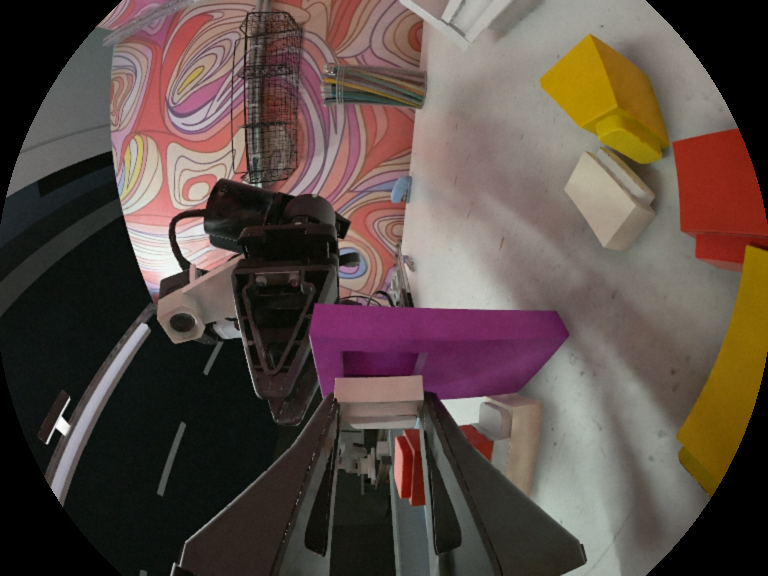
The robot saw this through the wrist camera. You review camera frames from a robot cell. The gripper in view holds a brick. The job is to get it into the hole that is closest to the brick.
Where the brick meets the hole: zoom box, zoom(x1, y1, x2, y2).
zoom(280, 290, 440, 450)
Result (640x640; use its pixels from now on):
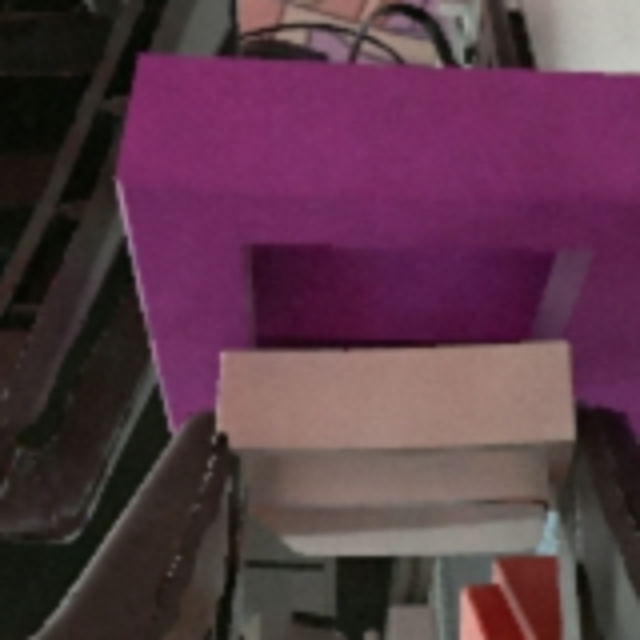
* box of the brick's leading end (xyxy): [220, 339, 568, 442]
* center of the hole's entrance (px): (405,335)
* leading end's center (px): (406,400)
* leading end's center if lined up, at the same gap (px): (407,387)
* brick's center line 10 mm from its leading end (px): (407,492)
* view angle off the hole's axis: 61°
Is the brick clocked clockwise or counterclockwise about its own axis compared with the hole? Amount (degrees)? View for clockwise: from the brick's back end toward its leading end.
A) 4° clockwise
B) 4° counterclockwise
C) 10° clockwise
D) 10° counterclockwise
D
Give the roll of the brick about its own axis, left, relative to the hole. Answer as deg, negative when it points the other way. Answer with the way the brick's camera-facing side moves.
10
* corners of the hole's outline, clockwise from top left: (240,242), (595,250), (533,402), (251,398)
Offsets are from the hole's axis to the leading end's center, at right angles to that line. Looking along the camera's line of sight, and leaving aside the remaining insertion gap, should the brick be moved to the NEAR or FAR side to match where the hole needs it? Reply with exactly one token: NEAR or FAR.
NEAR
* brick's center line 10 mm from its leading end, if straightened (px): (409,488)
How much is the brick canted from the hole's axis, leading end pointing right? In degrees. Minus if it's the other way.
1
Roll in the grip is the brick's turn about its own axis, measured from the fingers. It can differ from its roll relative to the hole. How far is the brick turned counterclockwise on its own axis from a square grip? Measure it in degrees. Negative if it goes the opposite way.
6
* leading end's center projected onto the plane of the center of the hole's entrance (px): (404,348)
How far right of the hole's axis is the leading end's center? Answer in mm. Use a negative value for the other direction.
0
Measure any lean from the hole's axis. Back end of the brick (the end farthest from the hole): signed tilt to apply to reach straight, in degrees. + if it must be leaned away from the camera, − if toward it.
-8°
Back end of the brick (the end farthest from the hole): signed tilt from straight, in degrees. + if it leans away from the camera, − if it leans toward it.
8°
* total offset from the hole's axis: 3 mm
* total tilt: 8°
